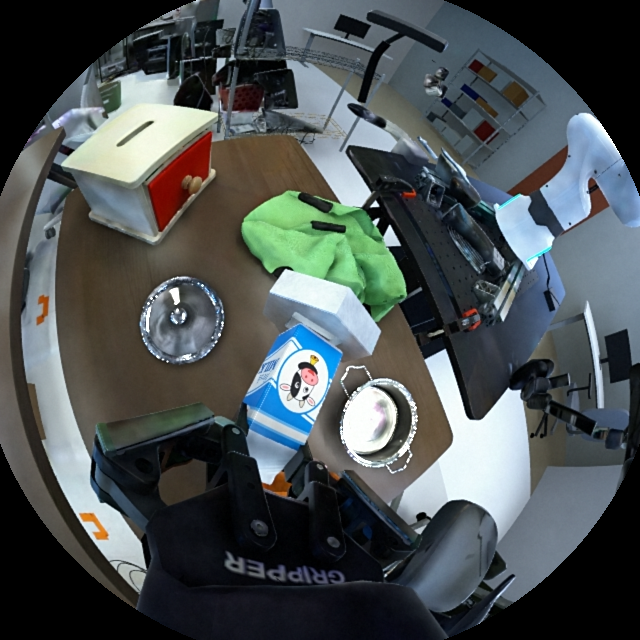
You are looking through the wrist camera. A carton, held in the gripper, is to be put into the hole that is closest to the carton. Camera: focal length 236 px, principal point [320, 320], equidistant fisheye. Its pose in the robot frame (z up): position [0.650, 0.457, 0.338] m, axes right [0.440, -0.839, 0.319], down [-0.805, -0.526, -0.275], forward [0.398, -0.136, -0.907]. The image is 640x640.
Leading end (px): [310, 342]
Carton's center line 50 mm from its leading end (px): [281, 402]
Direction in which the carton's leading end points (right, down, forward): [0.38, -0.77, 0.52]
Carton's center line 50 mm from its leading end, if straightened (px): [277, 401]
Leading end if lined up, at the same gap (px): [307, 341]

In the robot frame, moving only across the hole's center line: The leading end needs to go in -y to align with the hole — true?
No

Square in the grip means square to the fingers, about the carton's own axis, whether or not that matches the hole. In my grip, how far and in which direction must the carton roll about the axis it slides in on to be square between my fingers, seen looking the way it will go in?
7° counterclockwise

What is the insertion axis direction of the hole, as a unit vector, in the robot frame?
[1.00, 0.00, 0.00]

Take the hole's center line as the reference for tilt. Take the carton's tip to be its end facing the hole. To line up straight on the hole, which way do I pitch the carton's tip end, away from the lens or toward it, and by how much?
Toward the lens, 8°

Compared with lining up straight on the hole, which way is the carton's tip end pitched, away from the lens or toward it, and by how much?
Away from the lens, 8°

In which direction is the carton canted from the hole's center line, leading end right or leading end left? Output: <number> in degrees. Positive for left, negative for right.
2

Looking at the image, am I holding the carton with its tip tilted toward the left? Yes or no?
Yes

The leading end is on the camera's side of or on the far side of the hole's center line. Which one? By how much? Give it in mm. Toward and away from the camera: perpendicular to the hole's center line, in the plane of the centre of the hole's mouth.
Hard to tell from this view: somewhere between 9.0 mm to the camera's side and 1.0 mm to the far side. A closer look or another angle would help.

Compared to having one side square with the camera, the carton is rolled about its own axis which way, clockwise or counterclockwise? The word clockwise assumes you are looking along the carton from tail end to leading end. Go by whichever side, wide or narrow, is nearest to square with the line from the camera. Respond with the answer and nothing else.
Clockwise

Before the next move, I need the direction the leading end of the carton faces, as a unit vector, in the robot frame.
[0.99, 0.02, -0.14]

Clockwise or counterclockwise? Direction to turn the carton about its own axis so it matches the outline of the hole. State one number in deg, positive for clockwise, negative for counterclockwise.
-11

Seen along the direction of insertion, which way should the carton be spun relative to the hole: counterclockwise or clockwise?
It should be spun counterclockwise.
